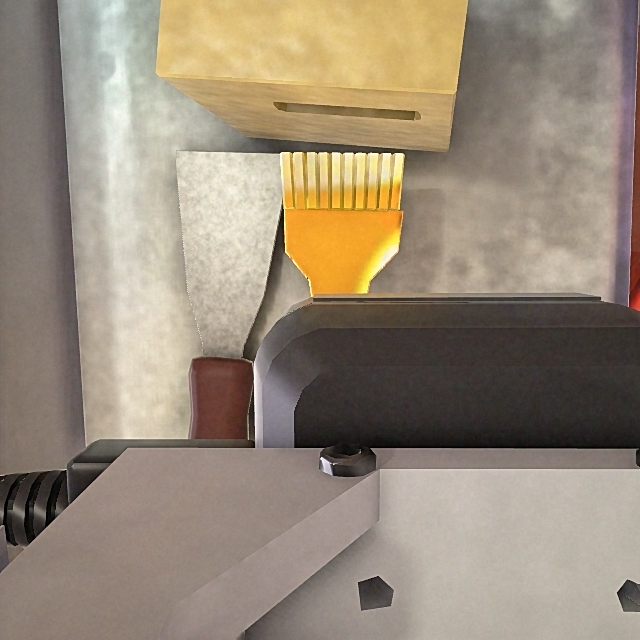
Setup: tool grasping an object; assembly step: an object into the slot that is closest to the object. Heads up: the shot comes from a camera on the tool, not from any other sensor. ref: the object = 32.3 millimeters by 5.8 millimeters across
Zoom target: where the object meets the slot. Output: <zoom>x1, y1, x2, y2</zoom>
<zoom>140, 80, 410, 350</zoom>
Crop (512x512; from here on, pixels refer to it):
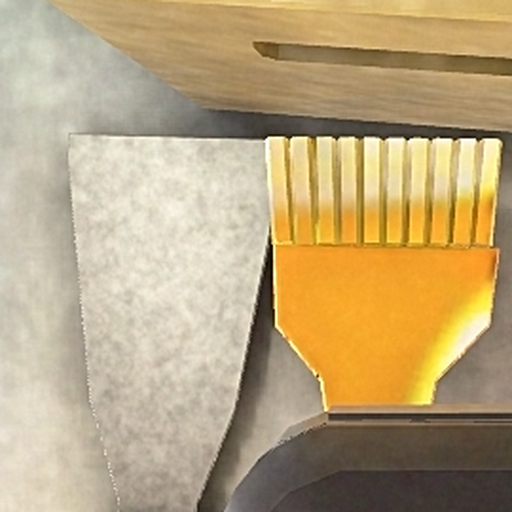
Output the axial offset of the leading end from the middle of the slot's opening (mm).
8.8
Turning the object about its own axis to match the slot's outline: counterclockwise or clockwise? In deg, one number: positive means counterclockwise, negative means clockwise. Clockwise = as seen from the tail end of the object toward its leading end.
11
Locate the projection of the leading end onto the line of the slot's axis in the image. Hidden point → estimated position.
[384, 129]
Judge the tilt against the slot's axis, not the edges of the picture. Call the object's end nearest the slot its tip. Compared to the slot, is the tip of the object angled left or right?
Left.
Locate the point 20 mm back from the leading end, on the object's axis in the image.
[381, 288]
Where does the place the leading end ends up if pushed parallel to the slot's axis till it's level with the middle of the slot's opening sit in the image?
[390, 75]
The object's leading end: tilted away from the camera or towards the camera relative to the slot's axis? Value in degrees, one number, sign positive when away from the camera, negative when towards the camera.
2
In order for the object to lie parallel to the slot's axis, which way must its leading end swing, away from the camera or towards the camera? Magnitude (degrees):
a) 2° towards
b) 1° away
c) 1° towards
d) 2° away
a
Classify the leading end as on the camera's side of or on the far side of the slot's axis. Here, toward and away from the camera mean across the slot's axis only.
Far side
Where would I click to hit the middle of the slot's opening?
[391, 59]
